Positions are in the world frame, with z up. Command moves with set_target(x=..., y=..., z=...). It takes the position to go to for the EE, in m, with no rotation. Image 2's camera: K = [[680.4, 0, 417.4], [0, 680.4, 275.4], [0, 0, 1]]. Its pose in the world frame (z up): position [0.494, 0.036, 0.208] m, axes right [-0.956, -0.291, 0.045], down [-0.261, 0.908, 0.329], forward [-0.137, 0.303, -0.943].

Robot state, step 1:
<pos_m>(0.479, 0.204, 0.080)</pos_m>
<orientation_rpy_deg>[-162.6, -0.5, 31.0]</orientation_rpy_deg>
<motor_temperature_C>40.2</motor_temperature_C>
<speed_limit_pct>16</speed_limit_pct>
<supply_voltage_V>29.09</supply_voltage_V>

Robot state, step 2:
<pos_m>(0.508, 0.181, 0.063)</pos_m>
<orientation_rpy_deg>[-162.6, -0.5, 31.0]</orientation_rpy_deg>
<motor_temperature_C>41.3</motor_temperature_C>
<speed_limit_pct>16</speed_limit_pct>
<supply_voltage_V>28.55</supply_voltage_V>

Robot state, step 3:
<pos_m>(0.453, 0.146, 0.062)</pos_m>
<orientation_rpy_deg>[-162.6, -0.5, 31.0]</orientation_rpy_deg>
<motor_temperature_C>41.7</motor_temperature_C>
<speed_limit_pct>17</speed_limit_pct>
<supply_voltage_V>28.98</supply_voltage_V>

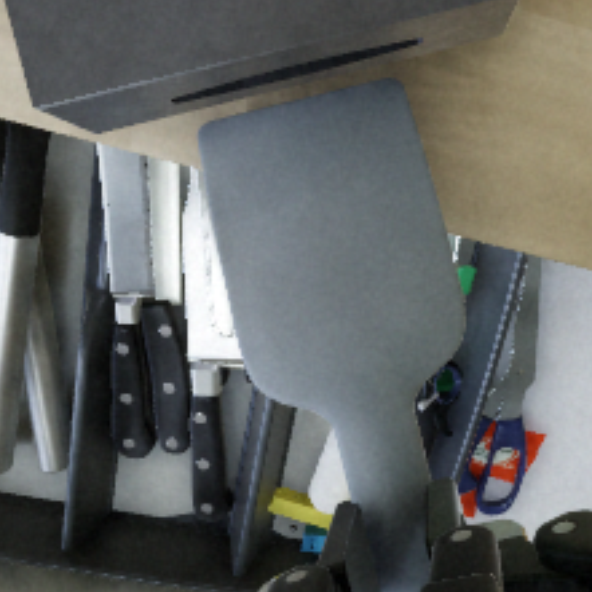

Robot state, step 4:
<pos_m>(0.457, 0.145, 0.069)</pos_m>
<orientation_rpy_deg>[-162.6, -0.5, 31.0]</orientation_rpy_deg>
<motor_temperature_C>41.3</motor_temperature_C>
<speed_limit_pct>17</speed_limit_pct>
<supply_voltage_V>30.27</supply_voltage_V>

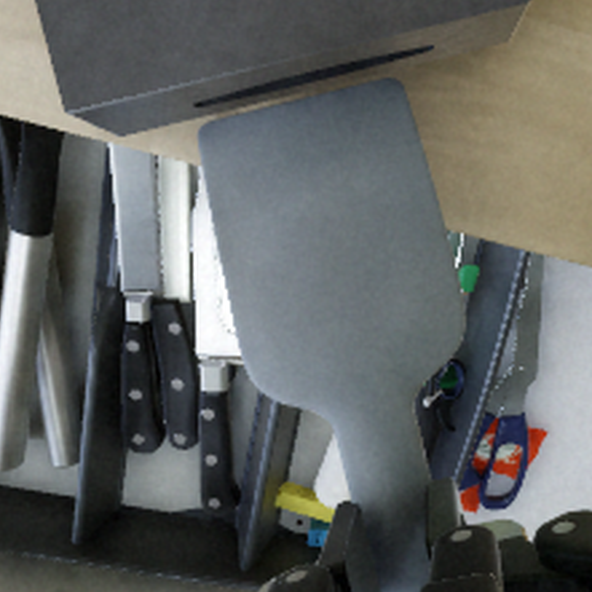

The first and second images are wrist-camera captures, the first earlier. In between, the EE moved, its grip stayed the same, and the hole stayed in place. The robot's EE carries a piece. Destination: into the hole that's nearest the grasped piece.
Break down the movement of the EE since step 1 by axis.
(-0.022, -0.059, -0.011)
